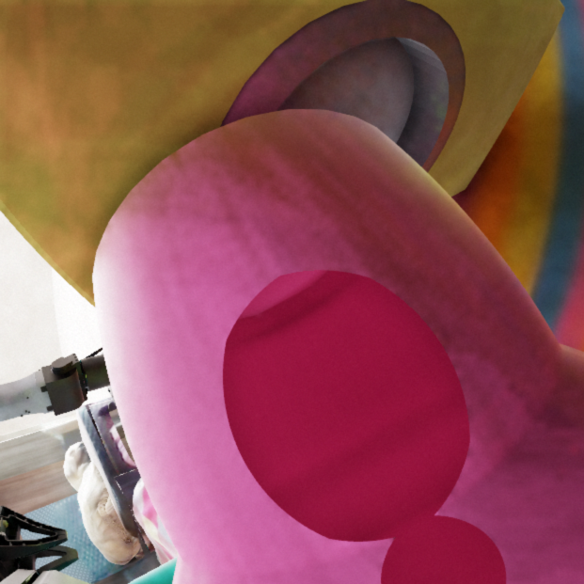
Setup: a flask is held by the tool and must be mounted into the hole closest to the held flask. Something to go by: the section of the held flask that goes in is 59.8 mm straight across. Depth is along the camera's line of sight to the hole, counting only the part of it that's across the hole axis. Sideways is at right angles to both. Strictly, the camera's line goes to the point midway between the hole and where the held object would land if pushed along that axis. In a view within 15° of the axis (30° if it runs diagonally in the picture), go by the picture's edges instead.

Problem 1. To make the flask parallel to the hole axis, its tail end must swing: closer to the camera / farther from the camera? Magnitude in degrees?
Farther, 6°
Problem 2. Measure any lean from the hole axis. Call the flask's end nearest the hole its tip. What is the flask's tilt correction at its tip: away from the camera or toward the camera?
The tip needs 6° toward the camera.
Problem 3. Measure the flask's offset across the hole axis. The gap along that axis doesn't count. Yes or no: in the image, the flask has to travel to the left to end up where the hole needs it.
No
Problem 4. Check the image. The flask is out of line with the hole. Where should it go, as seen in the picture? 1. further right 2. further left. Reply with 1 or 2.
1
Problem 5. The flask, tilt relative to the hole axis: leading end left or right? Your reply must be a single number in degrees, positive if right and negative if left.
+6
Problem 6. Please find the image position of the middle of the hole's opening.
[364, 164]
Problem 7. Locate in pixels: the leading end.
[260, 252]
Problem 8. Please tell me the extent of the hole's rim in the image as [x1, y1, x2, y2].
[243, 36, 448, 259]
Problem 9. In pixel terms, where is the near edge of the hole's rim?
[314, 69]
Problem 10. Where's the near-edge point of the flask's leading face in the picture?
[134, 191]
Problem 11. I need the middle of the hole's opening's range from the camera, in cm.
6.9 cm
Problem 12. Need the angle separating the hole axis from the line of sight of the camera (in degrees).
61°
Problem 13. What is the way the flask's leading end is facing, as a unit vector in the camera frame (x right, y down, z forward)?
[-0.46, -0.81, 0.37]
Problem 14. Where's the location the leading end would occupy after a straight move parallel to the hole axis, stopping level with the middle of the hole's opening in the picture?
[245, 233]
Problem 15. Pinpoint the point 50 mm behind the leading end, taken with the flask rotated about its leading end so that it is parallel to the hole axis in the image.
[433, 477]
